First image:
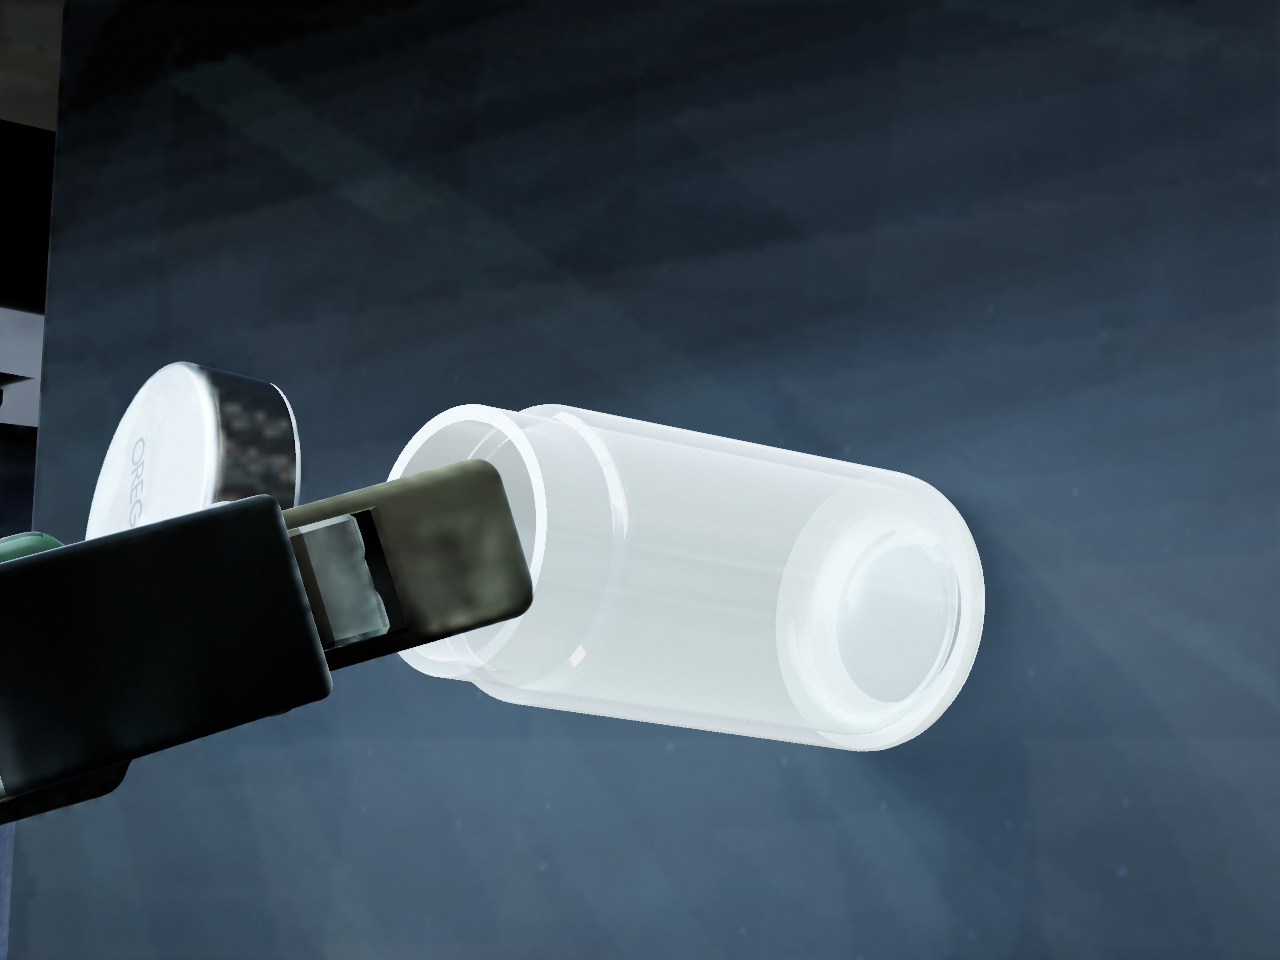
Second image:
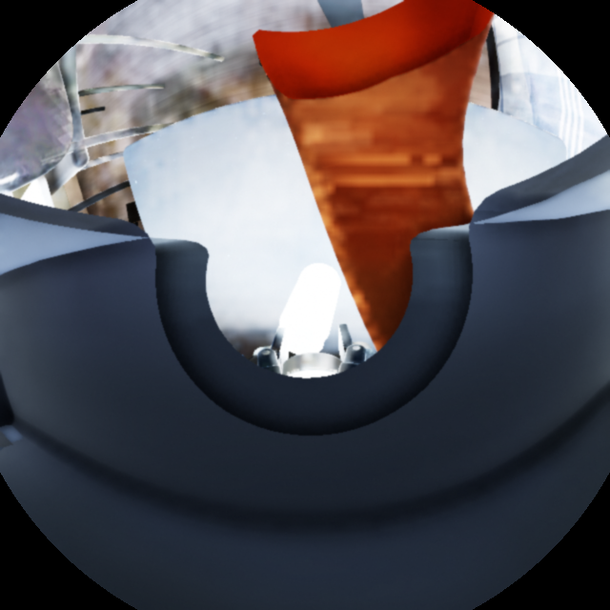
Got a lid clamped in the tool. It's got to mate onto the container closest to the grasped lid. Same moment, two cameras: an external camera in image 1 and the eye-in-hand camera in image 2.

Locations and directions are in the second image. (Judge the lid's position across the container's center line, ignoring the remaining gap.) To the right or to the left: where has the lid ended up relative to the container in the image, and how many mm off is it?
To the right, 16.4 mm
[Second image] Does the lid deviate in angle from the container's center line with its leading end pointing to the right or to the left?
left
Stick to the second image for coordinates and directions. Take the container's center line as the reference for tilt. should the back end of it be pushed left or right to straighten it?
left
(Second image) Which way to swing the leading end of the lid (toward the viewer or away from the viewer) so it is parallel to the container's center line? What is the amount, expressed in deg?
2 degrees away
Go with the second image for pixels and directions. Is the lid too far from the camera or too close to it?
Too close to the camera, by 5.6 mm.
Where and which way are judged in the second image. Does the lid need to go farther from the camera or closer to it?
Farther from the camera, by 5.6 mm.
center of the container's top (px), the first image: (455, 540)
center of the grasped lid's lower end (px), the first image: (232, 536)
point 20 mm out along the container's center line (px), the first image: (343, 522)
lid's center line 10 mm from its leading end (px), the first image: (166, 521)
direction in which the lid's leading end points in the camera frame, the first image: [0.87, 0.21, 0.45]
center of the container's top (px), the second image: (299, 340)
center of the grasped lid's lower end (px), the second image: (313, 369)
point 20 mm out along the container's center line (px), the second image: (292, 360)
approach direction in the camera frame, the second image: [0.25, -0.63, 0.74]
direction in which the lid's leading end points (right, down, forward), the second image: [0.01, -0.71, 0.70]
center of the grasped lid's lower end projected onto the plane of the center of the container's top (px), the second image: (321, 342)
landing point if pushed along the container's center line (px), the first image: (377, 559)
